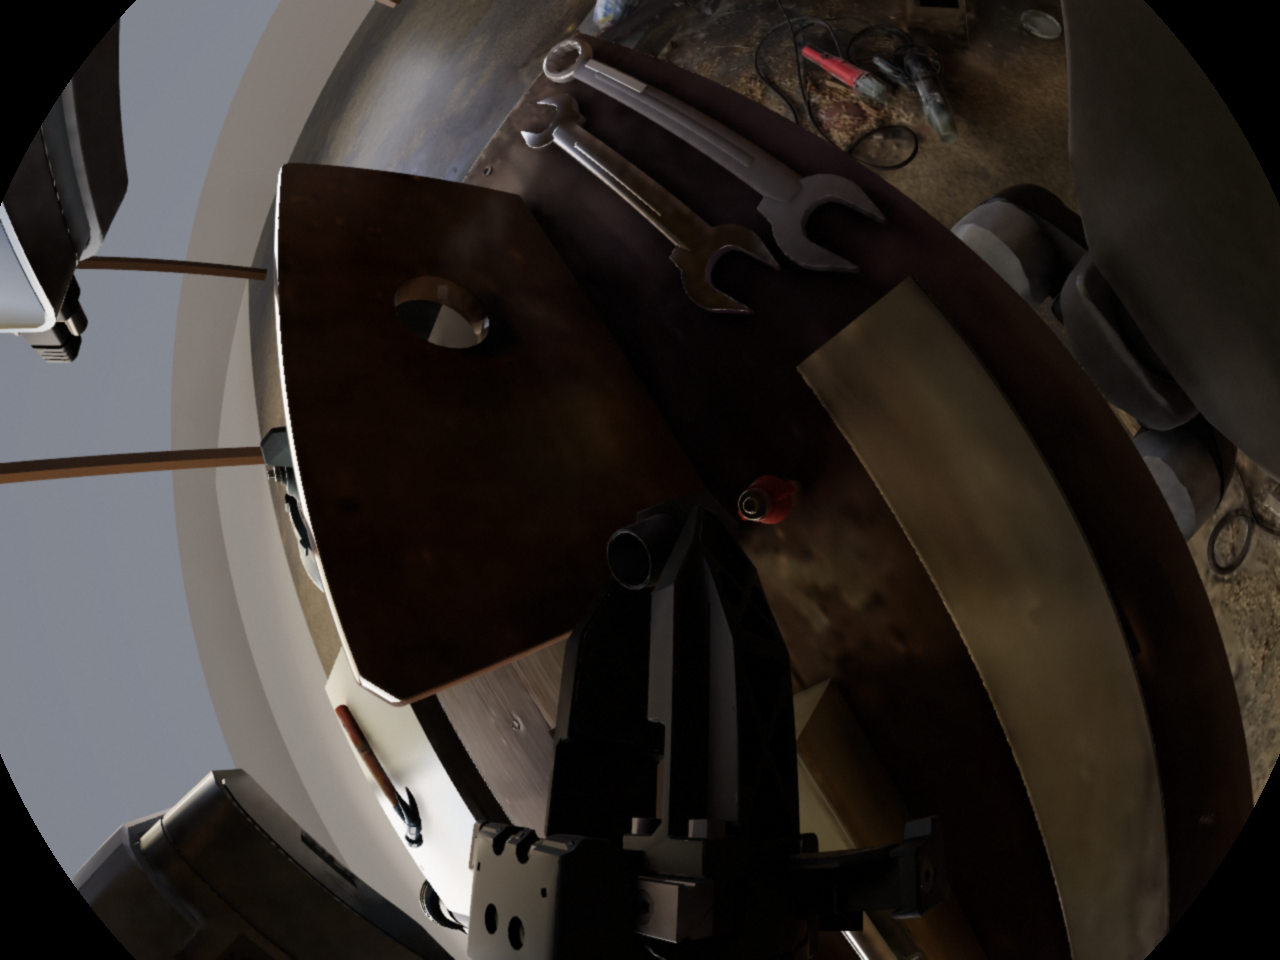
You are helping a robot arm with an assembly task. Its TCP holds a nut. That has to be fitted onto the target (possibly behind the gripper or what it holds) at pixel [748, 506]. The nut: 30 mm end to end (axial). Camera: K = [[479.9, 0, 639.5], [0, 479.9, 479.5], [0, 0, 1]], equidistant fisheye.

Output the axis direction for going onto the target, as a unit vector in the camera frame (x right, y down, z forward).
[0.57, -0.06, 0.82]

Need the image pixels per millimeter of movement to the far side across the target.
2.7

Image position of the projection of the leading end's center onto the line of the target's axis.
[703, 519]

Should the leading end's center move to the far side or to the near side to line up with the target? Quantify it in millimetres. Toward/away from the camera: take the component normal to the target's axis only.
Near side, 2.0 mm

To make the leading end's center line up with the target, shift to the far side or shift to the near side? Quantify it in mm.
Near side, 2.0 mm

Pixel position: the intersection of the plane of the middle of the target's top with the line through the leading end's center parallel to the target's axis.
[746, 518]

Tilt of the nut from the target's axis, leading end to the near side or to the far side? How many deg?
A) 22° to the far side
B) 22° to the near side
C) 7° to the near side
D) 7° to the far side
C

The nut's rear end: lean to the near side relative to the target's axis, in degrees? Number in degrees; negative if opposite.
-7

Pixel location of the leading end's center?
[701, 534]

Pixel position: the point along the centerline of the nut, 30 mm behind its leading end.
[628, 559]

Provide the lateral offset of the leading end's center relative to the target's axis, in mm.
4.2 mm
